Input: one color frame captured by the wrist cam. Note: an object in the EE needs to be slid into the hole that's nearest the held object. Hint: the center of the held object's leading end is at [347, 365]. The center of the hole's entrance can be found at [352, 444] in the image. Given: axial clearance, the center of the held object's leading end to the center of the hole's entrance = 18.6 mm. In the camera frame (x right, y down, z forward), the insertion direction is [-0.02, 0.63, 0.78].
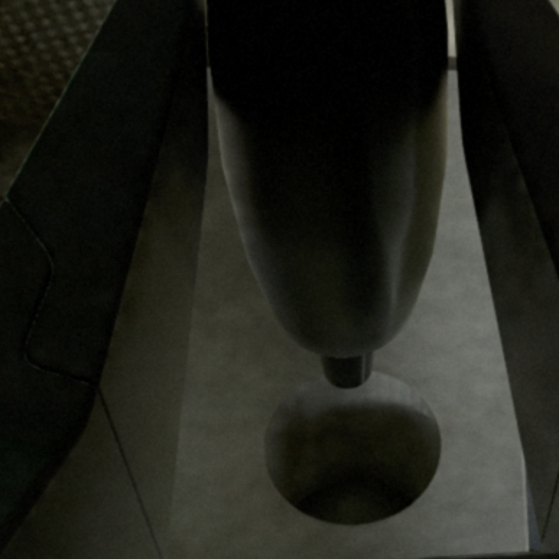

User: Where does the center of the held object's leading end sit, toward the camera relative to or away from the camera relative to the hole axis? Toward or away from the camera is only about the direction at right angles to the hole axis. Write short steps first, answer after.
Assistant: Leading end at [347, 365], hole at [352, 444]
Gap along the axis ≈ 18.6 mm
Pushed straight in, it lands at [350, 432]
Its miss has a component of 12.3 px away from the camera
Scale that way ≈ 5.77 px/mm
Offset = 12.3 / 5.77 = 2.1 mm
=> away
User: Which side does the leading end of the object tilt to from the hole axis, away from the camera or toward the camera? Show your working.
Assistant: If it were straight, the object would be seen about 33° from end-on
It's seen about 22° from end-on
Its back end leans 33 - 22 = 11° toward the camera, so its leading end points away from the camera
=> away
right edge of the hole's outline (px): [441, 439]
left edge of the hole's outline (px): [263, 448]
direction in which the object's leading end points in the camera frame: [-0.03, 0.47, 0.88]
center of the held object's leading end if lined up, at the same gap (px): [349, 377]
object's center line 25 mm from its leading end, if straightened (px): [342, 259]
